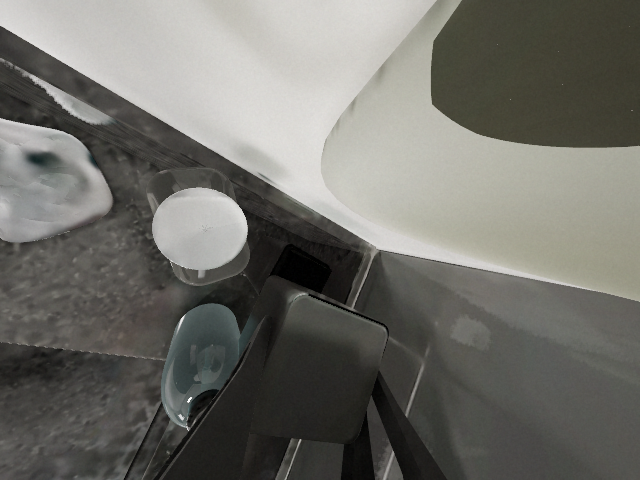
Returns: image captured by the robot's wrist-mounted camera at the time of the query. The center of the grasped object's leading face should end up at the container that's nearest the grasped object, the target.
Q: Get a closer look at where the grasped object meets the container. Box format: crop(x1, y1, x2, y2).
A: crop(160, 240, 380, 460)
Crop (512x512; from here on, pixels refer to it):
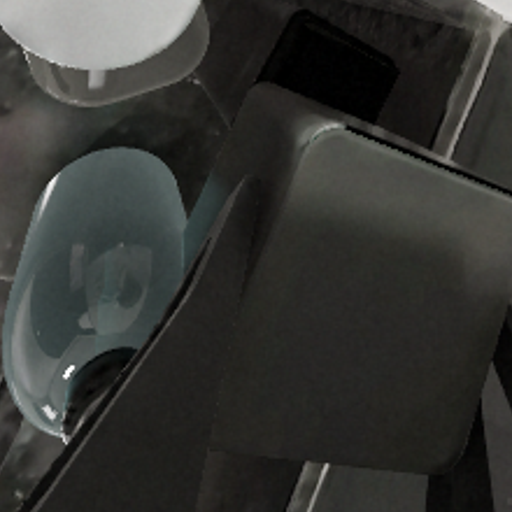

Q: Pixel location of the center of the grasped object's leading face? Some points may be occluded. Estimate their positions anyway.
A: (297, 186)

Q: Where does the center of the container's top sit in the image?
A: (328, 100)

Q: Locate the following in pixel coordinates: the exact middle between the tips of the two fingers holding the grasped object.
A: (365, 226)

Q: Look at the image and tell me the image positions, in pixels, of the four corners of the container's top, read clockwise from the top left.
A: (308, 14), (402, 69), (346, 178), (239, 136)

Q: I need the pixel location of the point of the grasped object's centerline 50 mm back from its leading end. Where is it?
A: (339, 239)

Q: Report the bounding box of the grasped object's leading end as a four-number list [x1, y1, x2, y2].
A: [173, 75, 398, 292]

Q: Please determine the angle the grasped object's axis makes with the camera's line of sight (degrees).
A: 23°

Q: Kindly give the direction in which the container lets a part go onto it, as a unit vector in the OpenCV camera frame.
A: [-0.49, -0.10, 0.87]

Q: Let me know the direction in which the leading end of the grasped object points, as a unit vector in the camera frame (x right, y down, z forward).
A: [-0.40, 0.06, 0.92]

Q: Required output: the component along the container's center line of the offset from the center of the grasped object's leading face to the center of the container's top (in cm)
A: 3.05 cm

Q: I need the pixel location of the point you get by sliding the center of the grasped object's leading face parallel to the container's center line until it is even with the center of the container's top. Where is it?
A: (274, 156)

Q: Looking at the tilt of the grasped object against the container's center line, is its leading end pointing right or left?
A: right

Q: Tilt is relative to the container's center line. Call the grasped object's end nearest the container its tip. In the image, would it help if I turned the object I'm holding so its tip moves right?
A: No

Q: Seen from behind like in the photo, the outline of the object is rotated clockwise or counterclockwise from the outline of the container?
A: counterclockwise

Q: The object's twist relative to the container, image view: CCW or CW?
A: CCW

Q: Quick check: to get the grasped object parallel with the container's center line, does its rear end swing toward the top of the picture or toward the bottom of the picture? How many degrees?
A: down, 9°

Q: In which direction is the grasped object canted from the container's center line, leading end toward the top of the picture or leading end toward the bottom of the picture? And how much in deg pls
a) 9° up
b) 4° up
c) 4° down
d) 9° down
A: d

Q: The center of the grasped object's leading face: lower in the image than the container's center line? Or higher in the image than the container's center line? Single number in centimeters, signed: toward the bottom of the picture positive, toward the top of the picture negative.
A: 2.17

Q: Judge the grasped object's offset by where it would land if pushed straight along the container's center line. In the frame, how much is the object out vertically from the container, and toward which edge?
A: 21.7 mm, toward the bottom edge

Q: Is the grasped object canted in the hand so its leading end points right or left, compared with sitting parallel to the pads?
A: left
